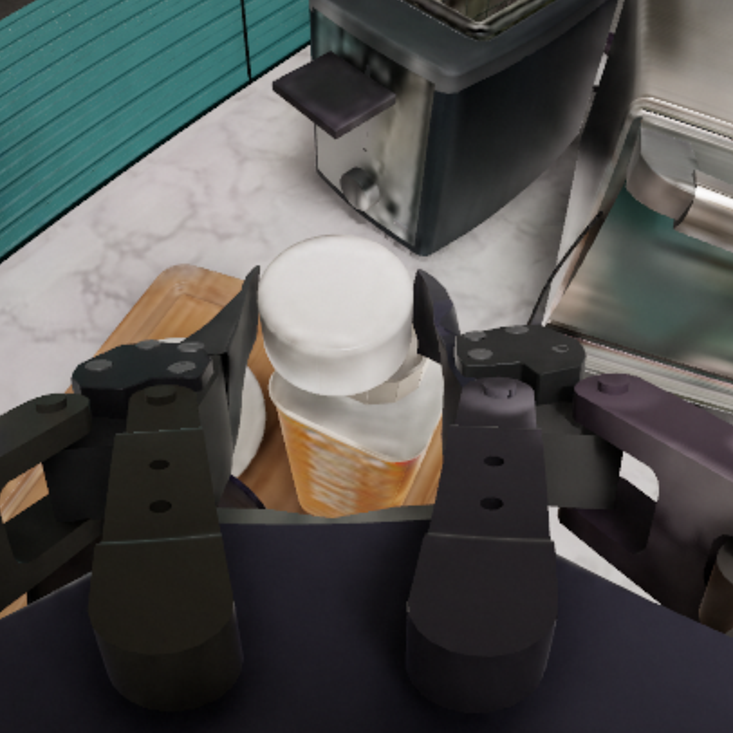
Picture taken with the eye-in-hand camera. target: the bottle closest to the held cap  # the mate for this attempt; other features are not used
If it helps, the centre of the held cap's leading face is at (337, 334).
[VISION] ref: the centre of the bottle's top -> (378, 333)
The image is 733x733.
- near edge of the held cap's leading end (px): (331, 398)
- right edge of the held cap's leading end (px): (411, 337)
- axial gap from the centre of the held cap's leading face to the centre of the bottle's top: 23.1 mm
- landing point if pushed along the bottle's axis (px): (337, 369)
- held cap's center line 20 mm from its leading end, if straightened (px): (337, 298)
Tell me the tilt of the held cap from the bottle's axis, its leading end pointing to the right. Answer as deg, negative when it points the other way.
+1.5
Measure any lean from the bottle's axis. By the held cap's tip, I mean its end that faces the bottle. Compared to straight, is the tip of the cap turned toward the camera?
Yes
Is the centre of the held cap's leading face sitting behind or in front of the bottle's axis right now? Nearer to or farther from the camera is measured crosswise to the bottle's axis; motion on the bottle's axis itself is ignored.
in front
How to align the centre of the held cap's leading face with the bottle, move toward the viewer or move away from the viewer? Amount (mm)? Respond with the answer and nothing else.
away, 13.9 mm
